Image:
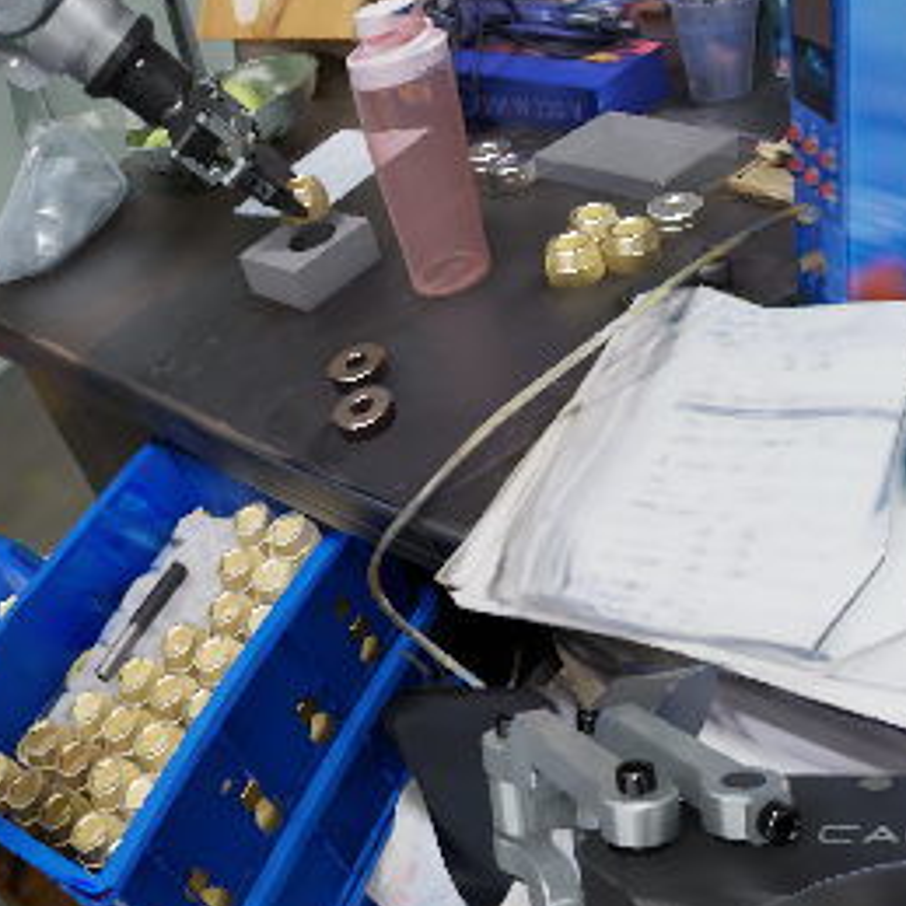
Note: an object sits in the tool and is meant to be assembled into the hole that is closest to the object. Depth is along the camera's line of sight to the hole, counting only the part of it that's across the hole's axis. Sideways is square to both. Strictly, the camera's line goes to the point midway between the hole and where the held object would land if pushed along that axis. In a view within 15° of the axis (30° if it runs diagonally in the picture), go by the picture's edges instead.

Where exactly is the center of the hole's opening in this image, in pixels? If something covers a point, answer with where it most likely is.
[312, 237]
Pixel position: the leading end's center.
[306, 214]
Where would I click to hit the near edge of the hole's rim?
[315, 247]
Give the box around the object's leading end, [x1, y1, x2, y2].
[281, 202, 330, 226]
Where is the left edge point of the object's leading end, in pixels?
[281, 222]
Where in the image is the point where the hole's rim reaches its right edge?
[336, 227]
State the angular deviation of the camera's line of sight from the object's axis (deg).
68 degrees
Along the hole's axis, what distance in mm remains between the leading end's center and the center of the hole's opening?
Can't tell exactly from this far: probably 0 to 82 mm. A closer look would help.
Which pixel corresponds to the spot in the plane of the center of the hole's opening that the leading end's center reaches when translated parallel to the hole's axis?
[313, 235]
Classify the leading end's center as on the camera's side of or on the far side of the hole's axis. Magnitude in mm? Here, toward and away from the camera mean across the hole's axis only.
Can't tell exactly from this view: somewhere between 18.0 mm to the camera's side and 11.0 mm to the far side. I'd look again from closer, or from another side.
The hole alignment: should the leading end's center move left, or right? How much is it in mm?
Can't tell exactly from this view: somewhere between 3.0 mm left and 9.0 mm right. A closer look or another angle would help.
